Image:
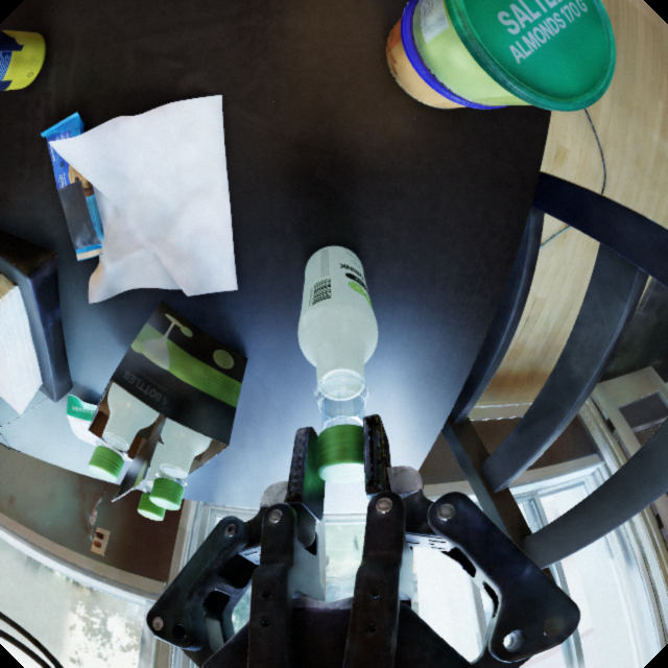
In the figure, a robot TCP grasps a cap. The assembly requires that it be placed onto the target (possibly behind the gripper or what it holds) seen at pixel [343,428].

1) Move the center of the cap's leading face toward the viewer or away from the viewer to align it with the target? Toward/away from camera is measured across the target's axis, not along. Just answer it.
Toward

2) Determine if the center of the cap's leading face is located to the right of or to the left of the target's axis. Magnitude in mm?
Right, 0.4 mm

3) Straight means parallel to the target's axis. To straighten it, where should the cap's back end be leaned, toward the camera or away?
It should be leaned toward the camera.

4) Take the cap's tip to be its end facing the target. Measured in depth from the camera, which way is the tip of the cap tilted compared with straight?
Toward the camera
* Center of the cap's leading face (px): [345, 438]
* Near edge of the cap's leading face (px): [344, 423]
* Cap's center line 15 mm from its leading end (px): [346, 468]
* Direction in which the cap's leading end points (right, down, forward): [-0.01, -0.65, 0.76]
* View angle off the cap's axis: 60 degrees
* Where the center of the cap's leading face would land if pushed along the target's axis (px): [344, 431]
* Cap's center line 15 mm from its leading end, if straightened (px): [347, 467]
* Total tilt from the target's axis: 4 degrees
